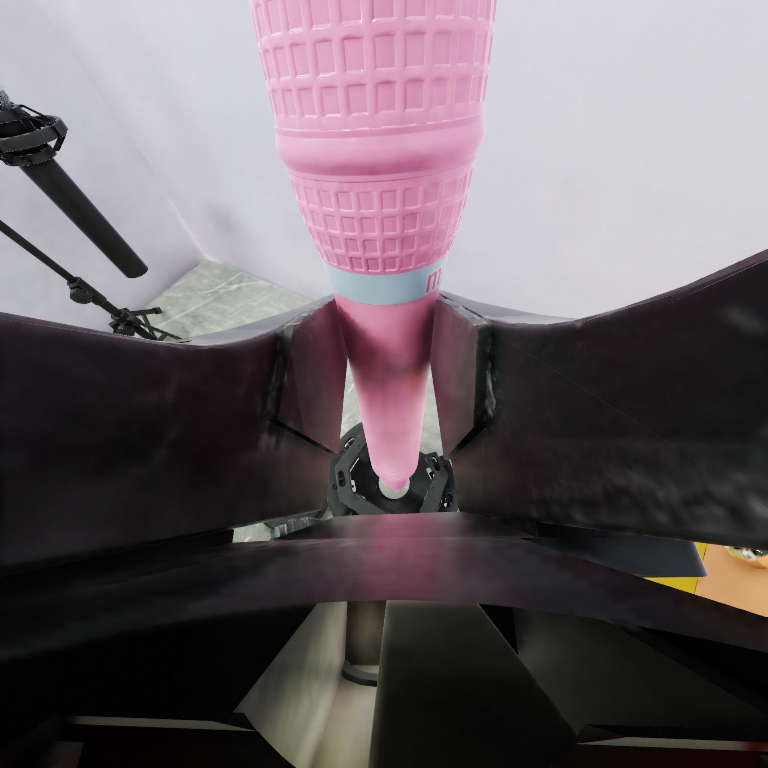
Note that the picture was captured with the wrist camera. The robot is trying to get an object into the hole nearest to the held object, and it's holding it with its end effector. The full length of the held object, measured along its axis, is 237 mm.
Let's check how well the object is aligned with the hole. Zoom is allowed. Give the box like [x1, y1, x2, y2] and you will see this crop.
[350, 440, 450, 540]
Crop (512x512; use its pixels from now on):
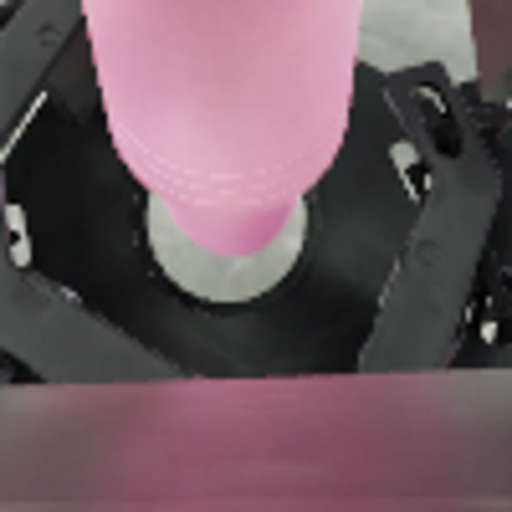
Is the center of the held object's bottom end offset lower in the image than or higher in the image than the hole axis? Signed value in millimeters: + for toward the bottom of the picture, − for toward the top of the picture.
2.6
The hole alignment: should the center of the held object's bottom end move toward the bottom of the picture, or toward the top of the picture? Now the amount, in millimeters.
up, 2.6 mm
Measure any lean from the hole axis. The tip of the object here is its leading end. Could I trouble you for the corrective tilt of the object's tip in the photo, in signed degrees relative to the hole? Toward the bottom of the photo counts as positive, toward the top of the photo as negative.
-14°
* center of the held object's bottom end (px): (232, 206)
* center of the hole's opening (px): (223, 214)
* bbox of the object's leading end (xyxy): [177, 154, 287, 260]
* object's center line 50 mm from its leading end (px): (225, 49)
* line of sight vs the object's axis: 22 degrees
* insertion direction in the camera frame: [0.05, 0.46, 0.88]
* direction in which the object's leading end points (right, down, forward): [0.05, 0.66, 0.75]
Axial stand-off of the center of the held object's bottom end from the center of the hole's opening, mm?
Unclear from nearly end-on: probably 19 to 45 mm. A look from the side would settle it.
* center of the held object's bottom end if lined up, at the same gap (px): (219, 188)
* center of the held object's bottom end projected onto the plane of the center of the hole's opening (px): (235, 230)
